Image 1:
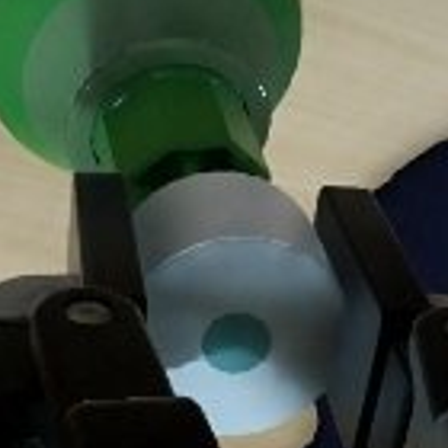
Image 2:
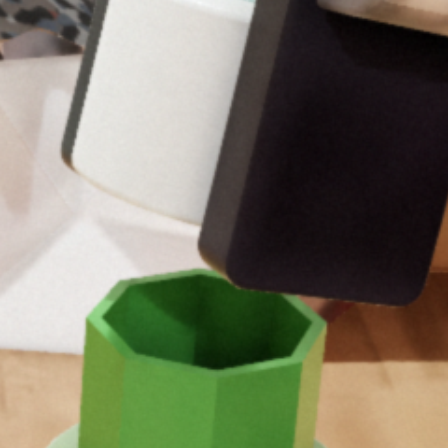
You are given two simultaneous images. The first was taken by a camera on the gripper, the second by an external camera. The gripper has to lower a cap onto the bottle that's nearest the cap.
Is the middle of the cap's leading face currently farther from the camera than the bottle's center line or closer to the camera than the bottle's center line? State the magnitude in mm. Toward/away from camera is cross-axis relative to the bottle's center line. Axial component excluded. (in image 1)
Farther, 0.5 mm
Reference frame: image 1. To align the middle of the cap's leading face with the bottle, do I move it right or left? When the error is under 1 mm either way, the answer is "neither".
neither
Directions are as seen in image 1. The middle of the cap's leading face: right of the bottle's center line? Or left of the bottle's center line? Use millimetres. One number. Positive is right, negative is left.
0.3
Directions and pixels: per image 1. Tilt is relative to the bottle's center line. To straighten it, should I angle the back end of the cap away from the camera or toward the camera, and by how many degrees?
Away from the camera, 14.3 degrees
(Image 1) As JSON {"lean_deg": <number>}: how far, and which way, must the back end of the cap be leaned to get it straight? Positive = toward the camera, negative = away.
{"lean_deg": -14.3}
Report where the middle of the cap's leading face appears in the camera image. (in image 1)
[214, 266]
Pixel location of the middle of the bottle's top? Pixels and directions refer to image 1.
[193, 203]
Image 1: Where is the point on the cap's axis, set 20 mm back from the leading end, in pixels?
[235, 340]
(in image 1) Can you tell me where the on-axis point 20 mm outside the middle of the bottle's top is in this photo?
[221, 294]
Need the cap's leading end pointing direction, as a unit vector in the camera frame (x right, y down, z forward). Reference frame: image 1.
[-0.02, -0.53, 0.85]
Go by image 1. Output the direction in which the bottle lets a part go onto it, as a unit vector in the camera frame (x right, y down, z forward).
[-0.11, -0.70, 0.70]
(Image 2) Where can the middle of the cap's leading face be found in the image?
[217, 199]
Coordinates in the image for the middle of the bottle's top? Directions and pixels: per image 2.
[208, 319]
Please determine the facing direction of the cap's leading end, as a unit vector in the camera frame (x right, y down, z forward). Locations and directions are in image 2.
[-0.26, 0.96, 0.14]
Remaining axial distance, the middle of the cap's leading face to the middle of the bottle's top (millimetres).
13.8 mm
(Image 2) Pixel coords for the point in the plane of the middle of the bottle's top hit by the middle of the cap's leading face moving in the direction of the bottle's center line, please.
[206, 322]
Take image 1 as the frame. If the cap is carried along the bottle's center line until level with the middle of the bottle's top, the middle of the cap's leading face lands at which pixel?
[195, 205]
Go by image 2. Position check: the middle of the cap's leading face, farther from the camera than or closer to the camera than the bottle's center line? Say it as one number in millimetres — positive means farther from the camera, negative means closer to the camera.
-0.6
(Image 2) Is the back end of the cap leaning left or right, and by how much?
Right, 9.1°
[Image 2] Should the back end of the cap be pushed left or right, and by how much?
Left, 9.1°
